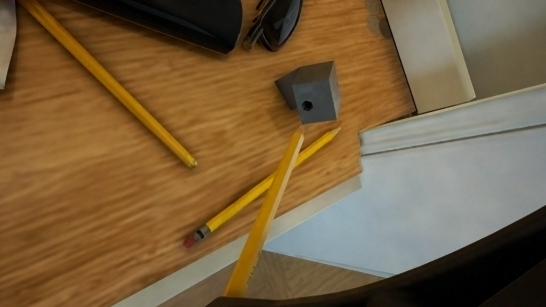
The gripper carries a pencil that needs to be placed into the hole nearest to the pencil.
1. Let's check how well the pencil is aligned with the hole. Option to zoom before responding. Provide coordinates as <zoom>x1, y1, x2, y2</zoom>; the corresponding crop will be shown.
<zoom>270, 70, 370, 170</zoom>
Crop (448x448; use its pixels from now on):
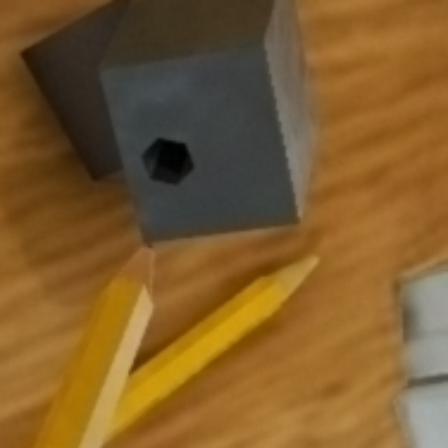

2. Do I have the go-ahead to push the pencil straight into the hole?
No. Tilt the pencil's back end 2 deg towards the camera, pivoting on its leading end. Shift the pencil 0.15 cm left. Then guide it straight in.
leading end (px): (149, 245)
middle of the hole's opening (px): (167, 161)
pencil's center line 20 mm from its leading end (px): (118, 322)
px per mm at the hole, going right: 6.3
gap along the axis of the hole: 2.59 cm
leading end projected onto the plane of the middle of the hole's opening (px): (177, 164)
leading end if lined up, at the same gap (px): (139, 242)
